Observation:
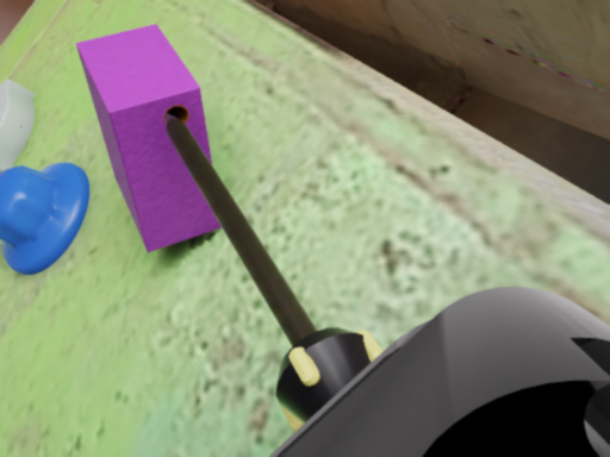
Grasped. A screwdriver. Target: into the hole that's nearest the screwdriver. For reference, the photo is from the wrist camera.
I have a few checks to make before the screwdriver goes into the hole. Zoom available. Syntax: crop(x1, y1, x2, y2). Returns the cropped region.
crop(90, 50, 230, 190)
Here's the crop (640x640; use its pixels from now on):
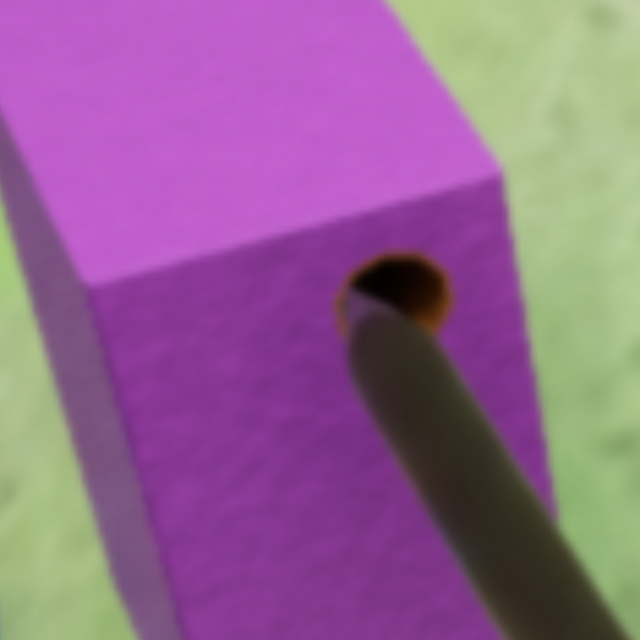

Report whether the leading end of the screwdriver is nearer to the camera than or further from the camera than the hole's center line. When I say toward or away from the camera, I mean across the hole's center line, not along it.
Nearer

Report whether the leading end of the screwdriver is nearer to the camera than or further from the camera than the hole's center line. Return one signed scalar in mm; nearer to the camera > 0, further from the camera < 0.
8

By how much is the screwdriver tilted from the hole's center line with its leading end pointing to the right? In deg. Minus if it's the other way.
-1

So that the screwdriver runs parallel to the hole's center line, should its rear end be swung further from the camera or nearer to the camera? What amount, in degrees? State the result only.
1° further

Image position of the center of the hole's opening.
(394, 303)

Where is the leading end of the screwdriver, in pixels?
(345, 283)

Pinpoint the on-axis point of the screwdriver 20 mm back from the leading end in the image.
(447, 448)

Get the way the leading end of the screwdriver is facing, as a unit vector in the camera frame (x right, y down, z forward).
[-0.44, -0.60, 0.67]

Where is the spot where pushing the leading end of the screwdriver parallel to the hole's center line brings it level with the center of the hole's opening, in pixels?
(313, 229)

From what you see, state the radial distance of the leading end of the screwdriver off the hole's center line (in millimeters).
8
